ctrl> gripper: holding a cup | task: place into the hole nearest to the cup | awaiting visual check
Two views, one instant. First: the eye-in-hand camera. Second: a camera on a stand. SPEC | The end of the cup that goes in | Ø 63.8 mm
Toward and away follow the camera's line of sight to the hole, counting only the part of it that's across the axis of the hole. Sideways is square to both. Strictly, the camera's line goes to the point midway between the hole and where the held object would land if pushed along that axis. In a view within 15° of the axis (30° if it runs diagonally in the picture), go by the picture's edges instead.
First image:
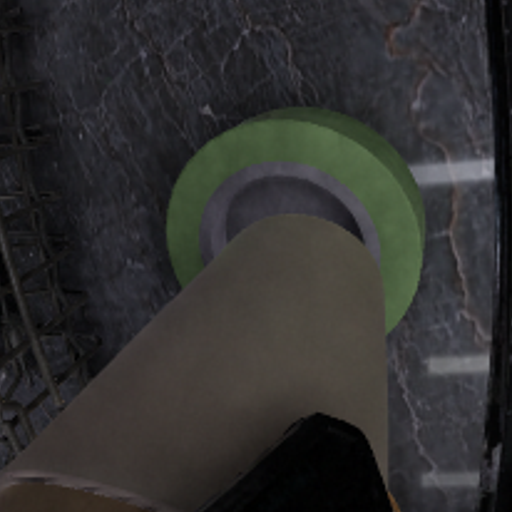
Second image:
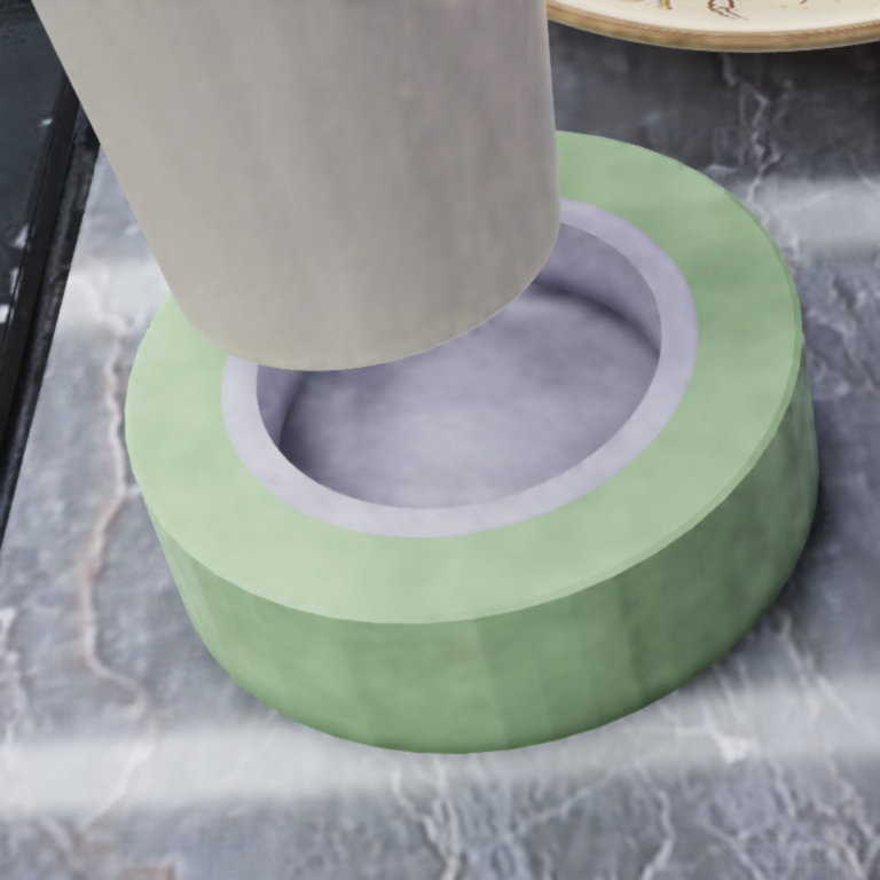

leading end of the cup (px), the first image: (302, 284)
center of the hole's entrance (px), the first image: (285, 252)
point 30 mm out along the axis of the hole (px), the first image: (262, 286)
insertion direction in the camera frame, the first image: [0.28, -0.22, 0.94]
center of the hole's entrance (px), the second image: (457, 353)
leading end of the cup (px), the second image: (369, 254)
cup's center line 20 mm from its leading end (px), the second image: (341, 147)
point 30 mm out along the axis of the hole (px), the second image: (421, 212)
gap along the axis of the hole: 18.0 mm
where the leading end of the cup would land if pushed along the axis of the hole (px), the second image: (391, 336)
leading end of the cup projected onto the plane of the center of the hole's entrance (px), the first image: (313, 264)
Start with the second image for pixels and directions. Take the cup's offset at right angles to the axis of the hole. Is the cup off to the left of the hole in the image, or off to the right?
It's off to the left.
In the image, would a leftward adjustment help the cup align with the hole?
No
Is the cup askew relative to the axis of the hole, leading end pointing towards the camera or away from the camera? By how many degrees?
7° towards
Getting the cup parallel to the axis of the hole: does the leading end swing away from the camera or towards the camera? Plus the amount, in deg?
7° away
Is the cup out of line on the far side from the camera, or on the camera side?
On the far side from the camera, 7.6 mm.
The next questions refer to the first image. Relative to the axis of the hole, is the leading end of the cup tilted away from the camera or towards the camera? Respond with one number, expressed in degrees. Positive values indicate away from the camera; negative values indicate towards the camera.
-5
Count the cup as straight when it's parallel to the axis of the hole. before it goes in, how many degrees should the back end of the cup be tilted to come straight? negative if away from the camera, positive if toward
+5°
